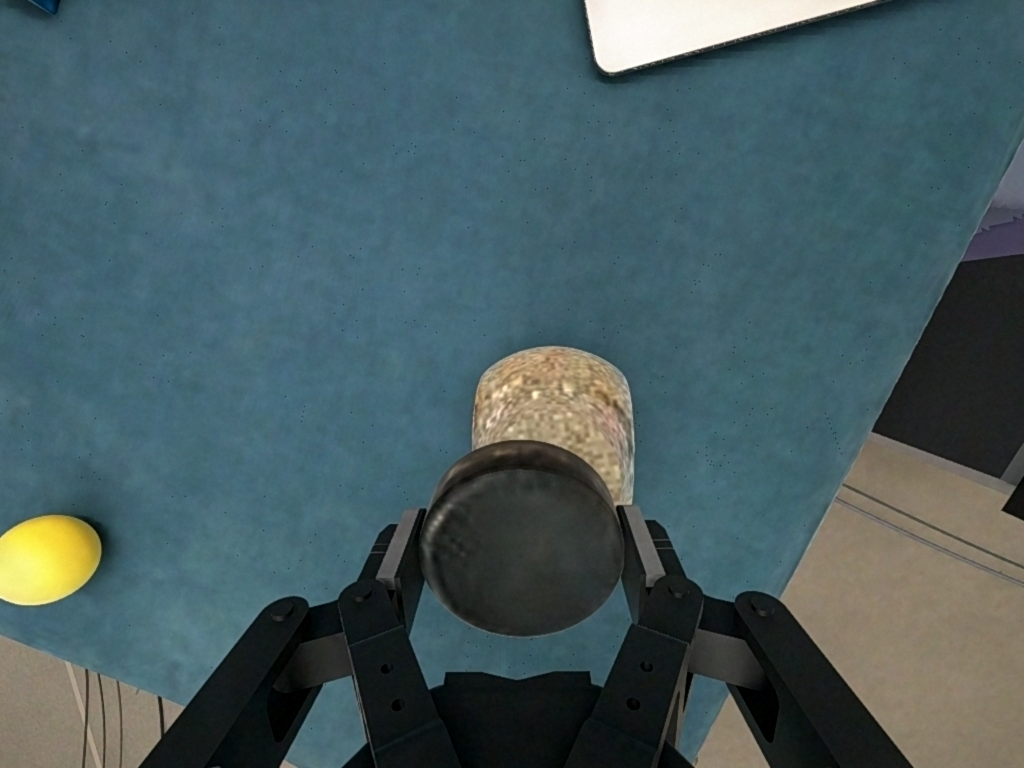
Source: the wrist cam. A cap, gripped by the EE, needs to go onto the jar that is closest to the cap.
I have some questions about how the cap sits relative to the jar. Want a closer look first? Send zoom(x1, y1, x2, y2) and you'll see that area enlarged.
zoom(420, 330, 740, 650)
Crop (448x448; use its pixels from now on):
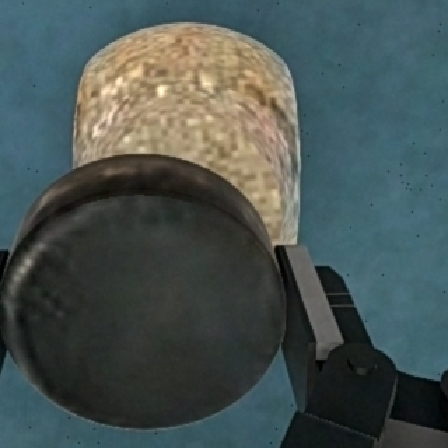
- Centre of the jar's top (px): (184, 213)
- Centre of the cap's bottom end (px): (142, 270)
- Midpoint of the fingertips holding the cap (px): (142, 280)
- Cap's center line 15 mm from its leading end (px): (141, 309)
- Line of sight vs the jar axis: 19°
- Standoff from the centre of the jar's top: 22.2 mm
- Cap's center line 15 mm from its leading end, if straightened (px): (138, 298)
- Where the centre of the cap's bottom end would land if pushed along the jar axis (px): (147, 238)
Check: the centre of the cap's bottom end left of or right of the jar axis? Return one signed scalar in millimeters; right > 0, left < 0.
-9.9
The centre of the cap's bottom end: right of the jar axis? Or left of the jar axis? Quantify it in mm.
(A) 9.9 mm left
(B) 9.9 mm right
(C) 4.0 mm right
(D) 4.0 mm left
A
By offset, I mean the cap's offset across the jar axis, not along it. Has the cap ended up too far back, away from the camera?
Yes
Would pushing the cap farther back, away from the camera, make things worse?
Yes
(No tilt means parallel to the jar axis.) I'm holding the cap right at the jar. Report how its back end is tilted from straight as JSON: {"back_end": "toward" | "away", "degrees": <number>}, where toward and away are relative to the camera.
{"back_end": "away", "degrees": 11}
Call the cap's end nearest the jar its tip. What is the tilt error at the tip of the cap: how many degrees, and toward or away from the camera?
11° toward the camera
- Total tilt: 12°
